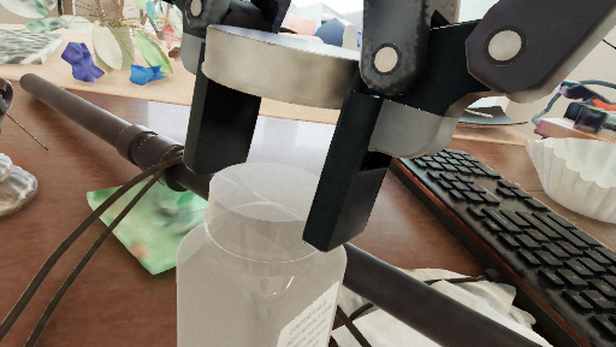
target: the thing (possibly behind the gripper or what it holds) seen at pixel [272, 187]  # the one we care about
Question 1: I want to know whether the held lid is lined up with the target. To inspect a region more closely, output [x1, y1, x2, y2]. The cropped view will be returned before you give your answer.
[120, 0, 450, 330]
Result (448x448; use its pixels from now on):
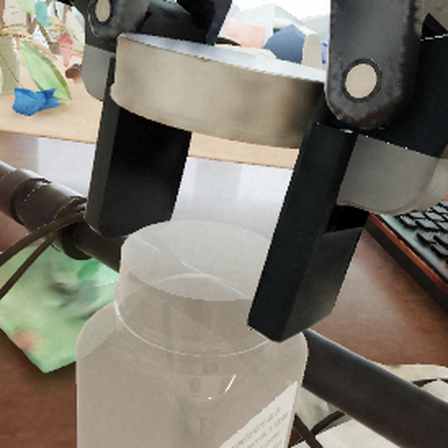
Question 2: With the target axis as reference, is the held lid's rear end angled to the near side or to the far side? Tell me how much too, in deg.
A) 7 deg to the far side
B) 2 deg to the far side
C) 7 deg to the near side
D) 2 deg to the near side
B
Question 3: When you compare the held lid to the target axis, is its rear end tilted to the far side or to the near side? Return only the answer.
far side
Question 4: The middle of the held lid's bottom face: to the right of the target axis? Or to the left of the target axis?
right
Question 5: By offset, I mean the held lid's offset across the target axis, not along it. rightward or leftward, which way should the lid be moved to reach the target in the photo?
leftward
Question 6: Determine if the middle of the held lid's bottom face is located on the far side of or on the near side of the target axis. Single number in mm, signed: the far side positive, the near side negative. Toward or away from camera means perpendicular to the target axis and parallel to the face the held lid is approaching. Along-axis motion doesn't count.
-1.2
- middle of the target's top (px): x=207, y=254
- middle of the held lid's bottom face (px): x=234, y=116
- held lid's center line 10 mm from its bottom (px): x=244, y=61
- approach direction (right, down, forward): [-0.16, 0.89, 0.43]
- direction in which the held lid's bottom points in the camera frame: [-0.20, 0.90, 0.38]
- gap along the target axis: 30.8 mm
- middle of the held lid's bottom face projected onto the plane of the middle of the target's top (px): x=214, y=257
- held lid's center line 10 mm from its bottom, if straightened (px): x=242, y=61
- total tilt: 3 deg
